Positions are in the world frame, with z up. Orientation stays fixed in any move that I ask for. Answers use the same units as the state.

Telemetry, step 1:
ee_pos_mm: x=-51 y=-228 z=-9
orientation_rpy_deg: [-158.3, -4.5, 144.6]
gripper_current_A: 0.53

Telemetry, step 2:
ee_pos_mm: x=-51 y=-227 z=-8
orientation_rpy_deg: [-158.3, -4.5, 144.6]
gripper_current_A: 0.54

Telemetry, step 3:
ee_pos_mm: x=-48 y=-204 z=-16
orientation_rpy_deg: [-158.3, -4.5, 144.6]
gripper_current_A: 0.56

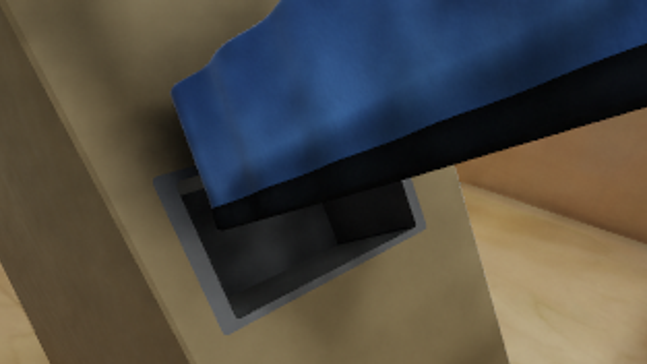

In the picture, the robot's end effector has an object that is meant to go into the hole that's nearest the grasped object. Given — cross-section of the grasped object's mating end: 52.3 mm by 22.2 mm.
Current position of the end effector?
x=-48 y=-204 z=-16

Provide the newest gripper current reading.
0.56 A

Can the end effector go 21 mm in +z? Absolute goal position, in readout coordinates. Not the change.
x=-48 y=-204 z=5
